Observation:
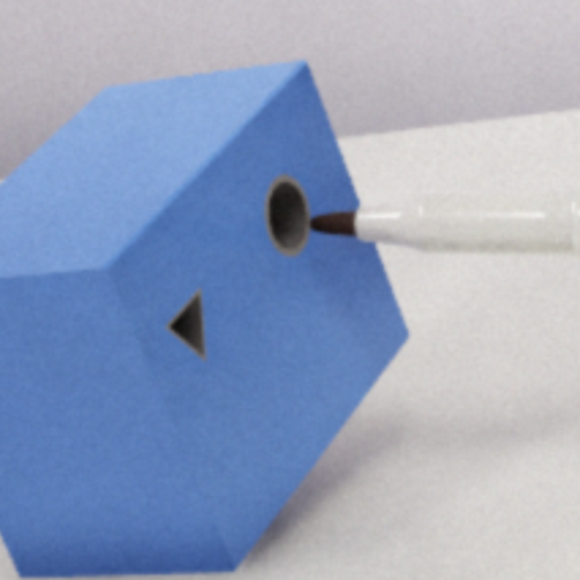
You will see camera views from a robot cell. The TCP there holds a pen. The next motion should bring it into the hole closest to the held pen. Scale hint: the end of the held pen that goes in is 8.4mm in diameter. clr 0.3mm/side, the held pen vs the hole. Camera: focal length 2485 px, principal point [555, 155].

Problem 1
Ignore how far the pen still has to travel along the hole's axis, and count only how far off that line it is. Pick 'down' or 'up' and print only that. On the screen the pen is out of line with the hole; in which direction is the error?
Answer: down

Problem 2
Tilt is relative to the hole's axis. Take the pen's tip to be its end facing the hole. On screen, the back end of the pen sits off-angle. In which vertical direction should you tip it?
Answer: Up

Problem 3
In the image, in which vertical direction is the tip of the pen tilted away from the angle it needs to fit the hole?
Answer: Up

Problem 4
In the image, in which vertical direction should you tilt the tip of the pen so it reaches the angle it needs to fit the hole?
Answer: Down

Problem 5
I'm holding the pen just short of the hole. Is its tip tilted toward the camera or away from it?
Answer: Toward the camera.

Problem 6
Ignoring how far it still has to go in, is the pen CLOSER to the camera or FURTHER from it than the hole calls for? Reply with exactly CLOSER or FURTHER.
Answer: FURTHER

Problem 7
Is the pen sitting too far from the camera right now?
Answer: Yes

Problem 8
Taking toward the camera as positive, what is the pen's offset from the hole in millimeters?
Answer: -1.1 mm
